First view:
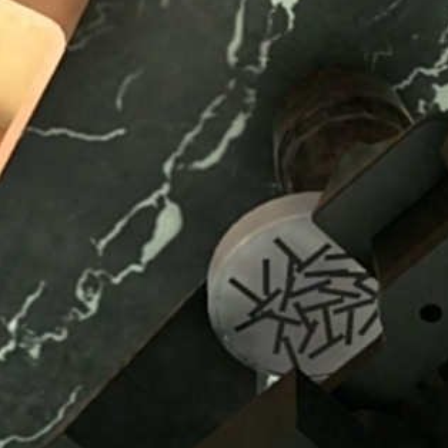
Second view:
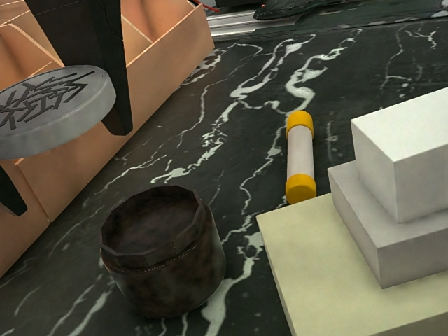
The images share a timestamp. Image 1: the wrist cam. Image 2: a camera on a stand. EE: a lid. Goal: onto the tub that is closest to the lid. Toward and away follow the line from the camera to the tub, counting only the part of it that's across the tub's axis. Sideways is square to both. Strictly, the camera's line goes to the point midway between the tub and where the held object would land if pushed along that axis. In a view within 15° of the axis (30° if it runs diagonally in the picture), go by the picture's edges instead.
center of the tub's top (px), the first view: [353, 176]
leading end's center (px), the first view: [309, 276]
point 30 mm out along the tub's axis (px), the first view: [373, 240]
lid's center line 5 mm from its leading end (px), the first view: [312, 291]
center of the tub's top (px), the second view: [149, 216]
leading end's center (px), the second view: [48, 118]
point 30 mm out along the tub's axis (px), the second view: [119, 151]
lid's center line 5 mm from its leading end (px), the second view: [41, 105]
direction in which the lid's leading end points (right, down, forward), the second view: [0.23, 0.79, 0.56]
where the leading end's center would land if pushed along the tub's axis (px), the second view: [104, 224]
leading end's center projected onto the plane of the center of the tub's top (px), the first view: [292, 166]

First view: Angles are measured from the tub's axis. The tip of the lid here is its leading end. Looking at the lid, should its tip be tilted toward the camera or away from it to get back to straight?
away

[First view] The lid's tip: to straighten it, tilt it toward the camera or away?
Away, by 3°.

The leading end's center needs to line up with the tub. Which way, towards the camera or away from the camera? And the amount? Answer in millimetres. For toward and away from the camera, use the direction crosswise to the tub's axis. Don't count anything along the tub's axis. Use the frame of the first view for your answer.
7.8 mm away

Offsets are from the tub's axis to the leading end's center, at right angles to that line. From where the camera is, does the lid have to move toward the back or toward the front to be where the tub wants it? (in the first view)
back

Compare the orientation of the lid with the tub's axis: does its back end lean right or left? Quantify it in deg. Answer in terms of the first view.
1° right

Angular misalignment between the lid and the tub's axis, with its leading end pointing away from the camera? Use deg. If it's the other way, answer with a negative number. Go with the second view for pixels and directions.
3

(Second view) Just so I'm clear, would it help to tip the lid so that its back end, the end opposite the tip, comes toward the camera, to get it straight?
No

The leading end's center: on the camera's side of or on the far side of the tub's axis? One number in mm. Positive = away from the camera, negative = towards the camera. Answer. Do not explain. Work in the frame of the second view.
9.2

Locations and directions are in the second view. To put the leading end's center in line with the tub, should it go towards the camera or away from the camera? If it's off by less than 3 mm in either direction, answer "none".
towards
